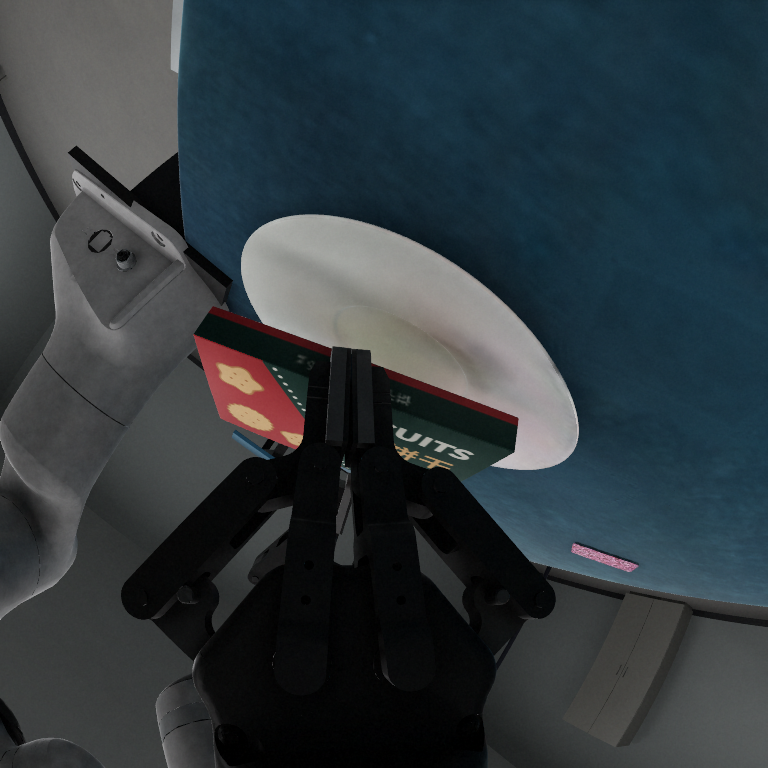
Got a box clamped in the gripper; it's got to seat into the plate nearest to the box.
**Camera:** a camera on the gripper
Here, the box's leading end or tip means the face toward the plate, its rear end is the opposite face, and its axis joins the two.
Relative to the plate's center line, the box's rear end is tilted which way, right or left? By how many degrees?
right, 11°

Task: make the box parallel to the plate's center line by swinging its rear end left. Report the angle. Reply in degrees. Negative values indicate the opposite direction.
11

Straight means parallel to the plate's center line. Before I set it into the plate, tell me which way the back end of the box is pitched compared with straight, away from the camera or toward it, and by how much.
Toward the camera by 11°

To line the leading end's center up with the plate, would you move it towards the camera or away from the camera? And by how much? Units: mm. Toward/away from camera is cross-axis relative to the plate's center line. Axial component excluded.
away, 15 mm

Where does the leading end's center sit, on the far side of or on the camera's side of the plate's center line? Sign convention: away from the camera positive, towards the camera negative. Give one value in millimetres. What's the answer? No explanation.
-15

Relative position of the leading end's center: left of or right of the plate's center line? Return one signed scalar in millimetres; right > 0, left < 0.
-12

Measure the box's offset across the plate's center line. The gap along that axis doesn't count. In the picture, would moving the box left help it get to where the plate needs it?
No

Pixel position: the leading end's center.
(346, 405)

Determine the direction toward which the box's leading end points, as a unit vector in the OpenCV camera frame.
[0.28, -0.81, 0.52]

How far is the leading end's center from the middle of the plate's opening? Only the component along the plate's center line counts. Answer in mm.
34 mm
